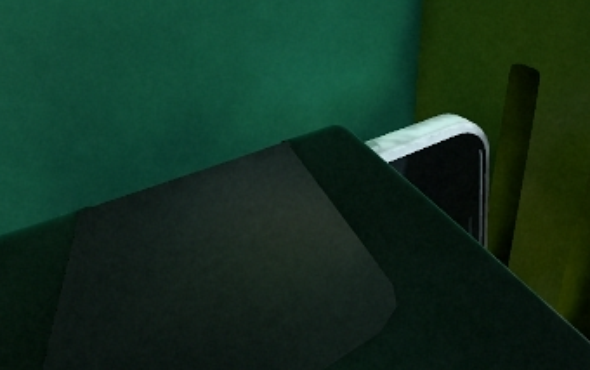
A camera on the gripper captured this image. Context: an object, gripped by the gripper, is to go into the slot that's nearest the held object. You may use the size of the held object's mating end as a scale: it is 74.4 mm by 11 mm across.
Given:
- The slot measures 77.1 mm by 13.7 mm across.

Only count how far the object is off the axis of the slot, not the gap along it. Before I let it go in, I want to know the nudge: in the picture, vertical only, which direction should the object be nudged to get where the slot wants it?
Up
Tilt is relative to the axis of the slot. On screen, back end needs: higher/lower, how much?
Higher, 11.7°
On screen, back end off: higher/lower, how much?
Lower, 11.7°
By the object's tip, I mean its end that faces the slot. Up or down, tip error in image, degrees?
Up 11.7°
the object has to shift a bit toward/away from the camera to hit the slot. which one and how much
toward, 9.6 mm
